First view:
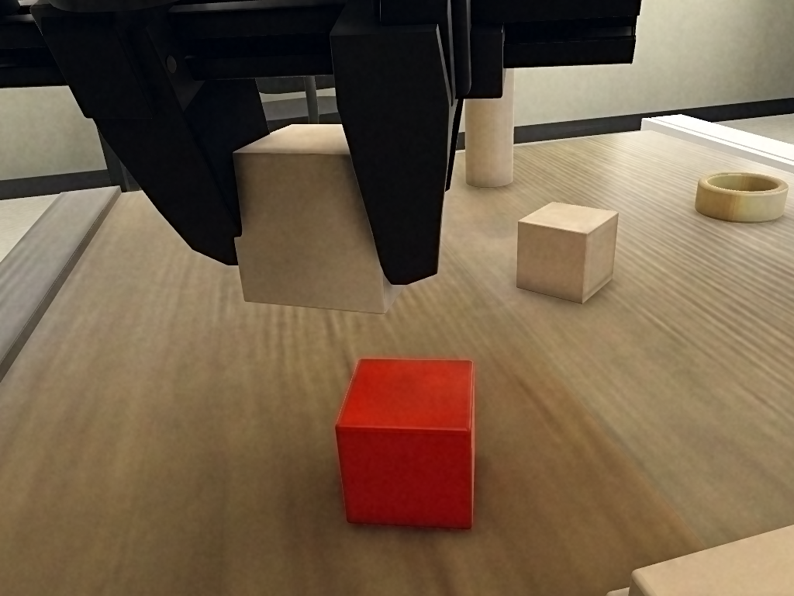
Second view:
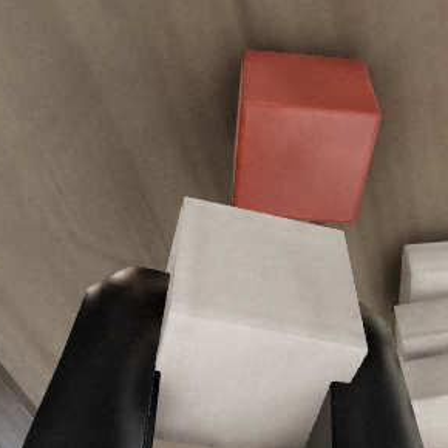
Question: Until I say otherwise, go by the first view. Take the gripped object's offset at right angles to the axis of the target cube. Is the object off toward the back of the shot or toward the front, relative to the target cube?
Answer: Toward the front
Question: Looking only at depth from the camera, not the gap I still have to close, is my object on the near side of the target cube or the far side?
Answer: It's on the near side.
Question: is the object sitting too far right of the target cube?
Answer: no
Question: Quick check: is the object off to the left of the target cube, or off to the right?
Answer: It's off to the left.
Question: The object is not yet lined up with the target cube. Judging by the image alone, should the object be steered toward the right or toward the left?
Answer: Toward the right
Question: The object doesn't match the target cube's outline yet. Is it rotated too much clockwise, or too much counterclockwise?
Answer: It's rotated too much clockwise.
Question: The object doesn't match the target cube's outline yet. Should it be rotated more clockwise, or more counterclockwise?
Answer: It should be rotated more counterclockwise.
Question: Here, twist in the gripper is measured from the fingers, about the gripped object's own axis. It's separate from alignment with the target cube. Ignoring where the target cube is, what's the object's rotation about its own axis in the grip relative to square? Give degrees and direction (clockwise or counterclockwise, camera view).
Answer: 6° clockwise
